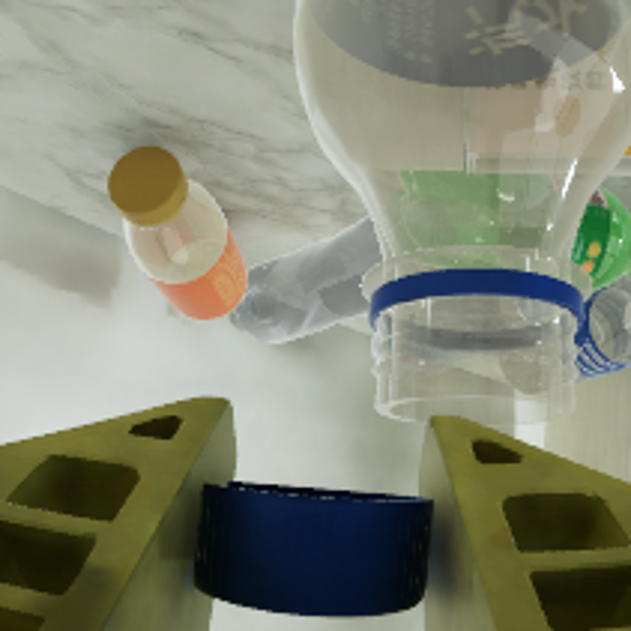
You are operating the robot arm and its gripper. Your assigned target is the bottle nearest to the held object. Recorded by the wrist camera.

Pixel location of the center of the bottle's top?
(475, 414)
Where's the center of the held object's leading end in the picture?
(313, 491)
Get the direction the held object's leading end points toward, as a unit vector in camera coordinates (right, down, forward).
[0.07, -0.93, 0.36]
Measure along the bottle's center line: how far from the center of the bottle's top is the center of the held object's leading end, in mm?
11.1 mm
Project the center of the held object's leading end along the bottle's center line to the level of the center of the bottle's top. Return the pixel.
(321, 400)
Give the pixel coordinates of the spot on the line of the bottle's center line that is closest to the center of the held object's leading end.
(471, 502)
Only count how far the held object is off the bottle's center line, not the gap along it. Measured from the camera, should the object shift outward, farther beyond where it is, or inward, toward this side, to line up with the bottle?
Outward
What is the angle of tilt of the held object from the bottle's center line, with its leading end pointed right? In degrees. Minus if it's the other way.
0
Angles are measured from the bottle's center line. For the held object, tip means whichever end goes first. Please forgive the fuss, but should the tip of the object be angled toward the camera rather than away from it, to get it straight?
No
